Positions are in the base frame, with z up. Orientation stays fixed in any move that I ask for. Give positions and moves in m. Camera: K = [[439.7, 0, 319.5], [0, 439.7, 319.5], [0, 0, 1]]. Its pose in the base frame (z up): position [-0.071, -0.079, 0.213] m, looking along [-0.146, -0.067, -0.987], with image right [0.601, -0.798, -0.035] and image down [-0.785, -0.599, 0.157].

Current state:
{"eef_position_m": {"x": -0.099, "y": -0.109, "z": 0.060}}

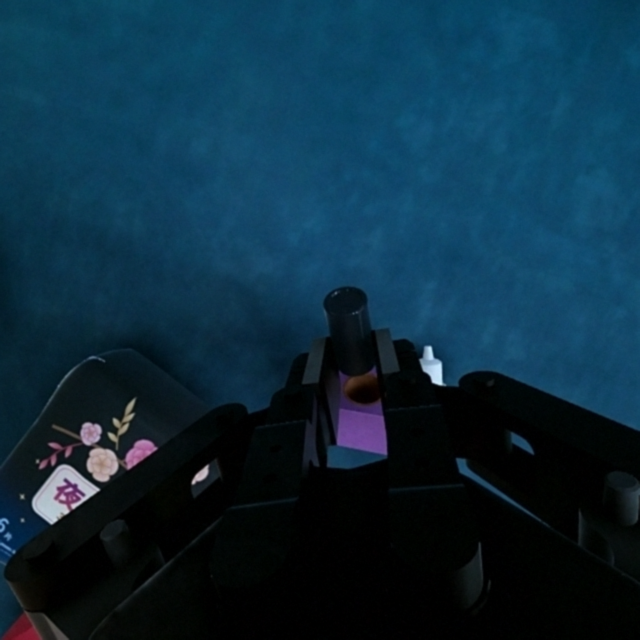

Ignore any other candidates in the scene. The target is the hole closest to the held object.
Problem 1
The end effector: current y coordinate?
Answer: -0.109
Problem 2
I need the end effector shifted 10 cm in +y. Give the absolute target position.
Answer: {"x": -0.099, "y": -0.009, "z": 0.060}
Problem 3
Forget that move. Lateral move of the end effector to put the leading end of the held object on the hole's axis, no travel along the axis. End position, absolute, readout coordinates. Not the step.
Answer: {"x": -0.096, "y": -0.111, "z": 0.058}
